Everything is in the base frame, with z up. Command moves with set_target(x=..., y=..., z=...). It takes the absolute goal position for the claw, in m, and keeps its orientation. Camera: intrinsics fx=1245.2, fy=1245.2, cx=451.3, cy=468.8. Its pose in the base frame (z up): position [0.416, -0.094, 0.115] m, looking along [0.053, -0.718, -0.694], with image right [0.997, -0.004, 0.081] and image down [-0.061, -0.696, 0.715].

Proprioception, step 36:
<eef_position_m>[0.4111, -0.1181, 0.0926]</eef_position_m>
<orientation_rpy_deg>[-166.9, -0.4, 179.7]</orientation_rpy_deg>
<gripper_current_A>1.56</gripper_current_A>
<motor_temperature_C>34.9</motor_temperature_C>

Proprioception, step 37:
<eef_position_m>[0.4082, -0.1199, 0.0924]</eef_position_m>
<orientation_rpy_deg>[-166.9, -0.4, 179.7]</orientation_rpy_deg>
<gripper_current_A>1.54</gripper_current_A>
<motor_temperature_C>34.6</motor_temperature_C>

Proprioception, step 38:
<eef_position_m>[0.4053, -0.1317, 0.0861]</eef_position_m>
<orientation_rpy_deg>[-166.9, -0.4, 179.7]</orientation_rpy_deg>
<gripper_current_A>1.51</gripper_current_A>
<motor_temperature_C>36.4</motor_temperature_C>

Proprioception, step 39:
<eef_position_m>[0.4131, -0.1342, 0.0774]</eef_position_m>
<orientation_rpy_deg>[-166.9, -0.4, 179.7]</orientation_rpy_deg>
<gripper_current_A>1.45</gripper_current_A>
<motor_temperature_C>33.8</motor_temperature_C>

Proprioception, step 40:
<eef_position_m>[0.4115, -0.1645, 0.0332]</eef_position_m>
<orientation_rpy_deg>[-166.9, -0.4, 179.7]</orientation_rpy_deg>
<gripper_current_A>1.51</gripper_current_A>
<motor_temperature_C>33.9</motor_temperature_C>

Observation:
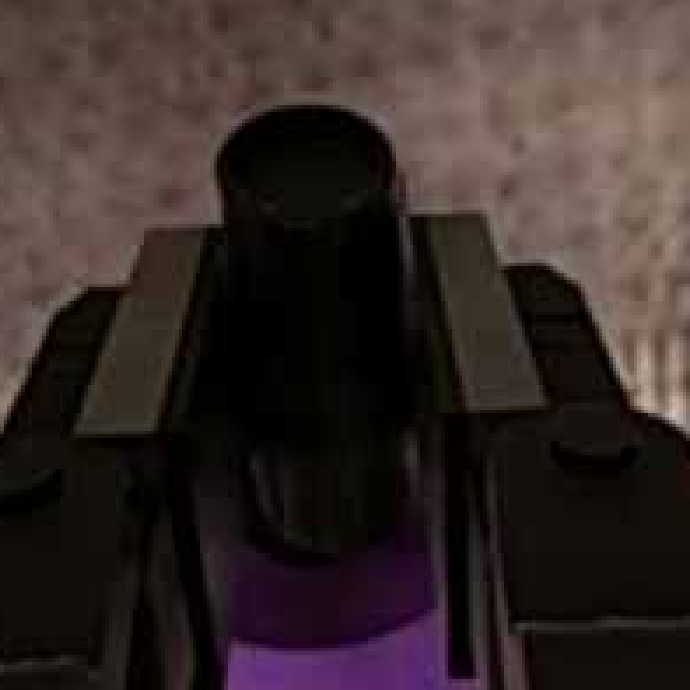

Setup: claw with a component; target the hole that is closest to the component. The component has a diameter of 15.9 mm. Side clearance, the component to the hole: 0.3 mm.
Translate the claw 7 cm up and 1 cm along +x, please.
set_target(x=0.4215, y=-0.1645, z=0.1032)

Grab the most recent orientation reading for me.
[-166.9, -0.4, 179.7]
